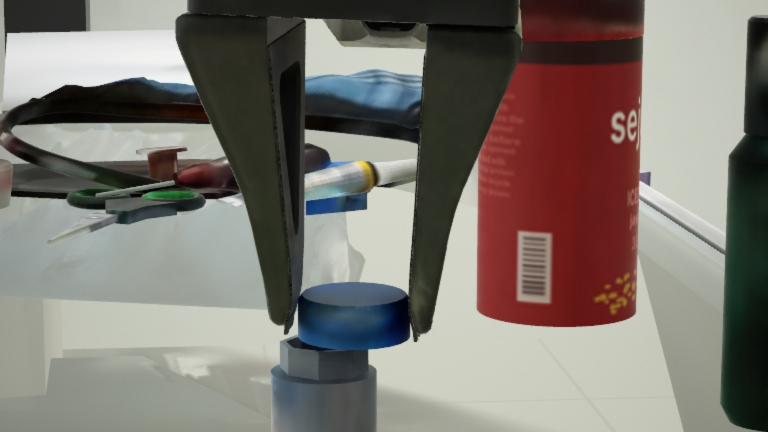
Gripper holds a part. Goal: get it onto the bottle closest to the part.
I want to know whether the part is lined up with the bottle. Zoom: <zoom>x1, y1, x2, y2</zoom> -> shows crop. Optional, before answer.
<zoom>230, 182, 480, 432</zoom>
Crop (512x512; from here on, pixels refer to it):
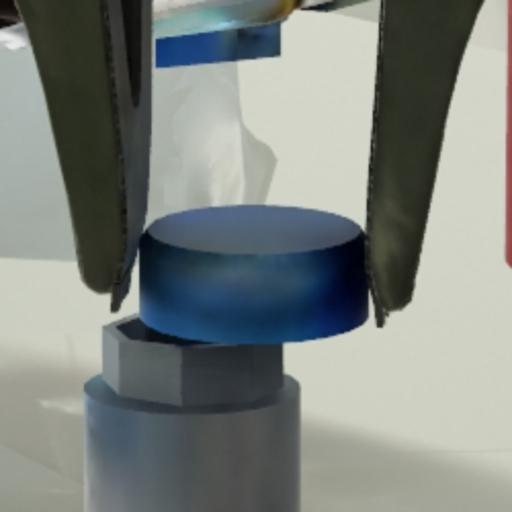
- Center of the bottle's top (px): (191, 327)
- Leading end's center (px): (254, 314)
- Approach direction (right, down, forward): [0.00, 0.99, 0.17]
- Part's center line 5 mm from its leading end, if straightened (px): (254, 270)

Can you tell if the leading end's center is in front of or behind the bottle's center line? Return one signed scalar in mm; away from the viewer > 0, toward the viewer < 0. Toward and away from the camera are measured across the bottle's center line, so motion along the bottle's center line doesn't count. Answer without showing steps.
-6.7

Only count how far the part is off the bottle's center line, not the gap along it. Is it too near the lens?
Yes

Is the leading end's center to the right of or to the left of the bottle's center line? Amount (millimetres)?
7.0 mm right

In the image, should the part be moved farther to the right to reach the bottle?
No

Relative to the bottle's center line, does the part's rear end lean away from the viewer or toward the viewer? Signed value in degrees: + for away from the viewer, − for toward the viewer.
-1

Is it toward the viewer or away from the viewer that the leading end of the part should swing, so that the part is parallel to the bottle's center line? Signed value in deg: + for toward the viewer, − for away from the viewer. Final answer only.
1
